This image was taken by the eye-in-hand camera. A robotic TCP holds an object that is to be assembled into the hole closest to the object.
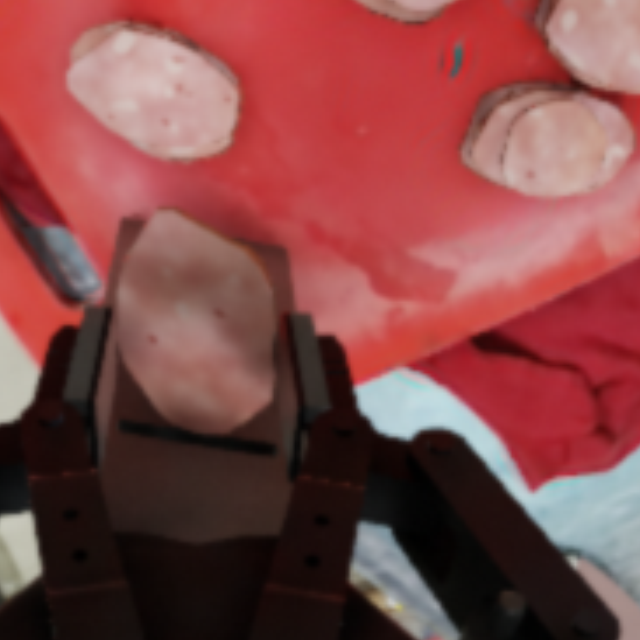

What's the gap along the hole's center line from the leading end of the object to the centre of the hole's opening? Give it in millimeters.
4.1 mm

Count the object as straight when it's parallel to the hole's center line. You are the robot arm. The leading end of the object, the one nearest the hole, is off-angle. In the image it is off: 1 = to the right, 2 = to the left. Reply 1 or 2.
1

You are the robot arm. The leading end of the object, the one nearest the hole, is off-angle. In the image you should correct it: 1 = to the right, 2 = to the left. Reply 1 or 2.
2

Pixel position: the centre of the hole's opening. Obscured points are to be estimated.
(198, 439)

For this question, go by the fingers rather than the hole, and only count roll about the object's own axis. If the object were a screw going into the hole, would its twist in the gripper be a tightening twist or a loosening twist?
It would be a tightening twist of 19 degrees.

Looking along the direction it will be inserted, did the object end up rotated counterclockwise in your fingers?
No

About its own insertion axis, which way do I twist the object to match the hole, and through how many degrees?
Counterclockwise, through 18 degrees.

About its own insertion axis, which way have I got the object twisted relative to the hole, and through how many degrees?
Clockwise, through 18 degrees.

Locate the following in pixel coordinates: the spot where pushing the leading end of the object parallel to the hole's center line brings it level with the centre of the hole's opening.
(197, 443)

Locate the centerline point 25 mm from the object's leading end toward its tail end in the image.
(196, 355)

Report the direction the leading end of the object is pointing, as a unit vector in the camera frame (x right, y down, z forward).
[0.00, 0.93, 0.38]

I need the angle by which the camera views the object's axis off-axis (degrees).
48

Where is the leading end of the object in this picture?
(200, 431)
